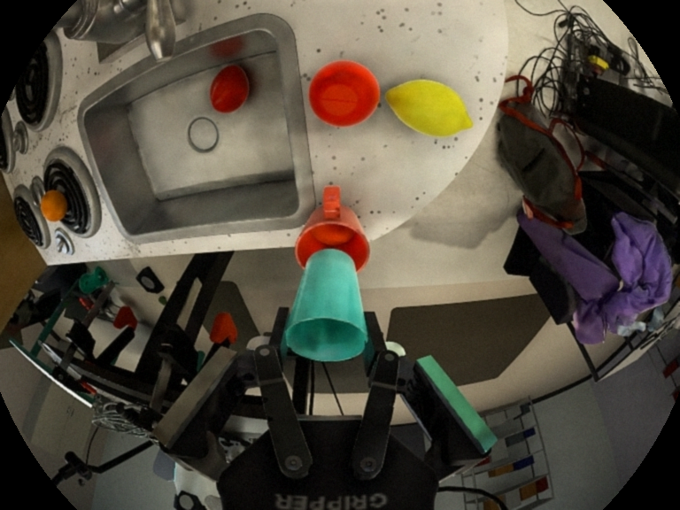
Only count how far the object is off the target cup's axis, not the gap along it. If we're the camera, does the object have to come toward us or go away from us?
toward us

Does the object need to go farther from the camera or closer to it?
Closer to the camera, by 4.9 mm.
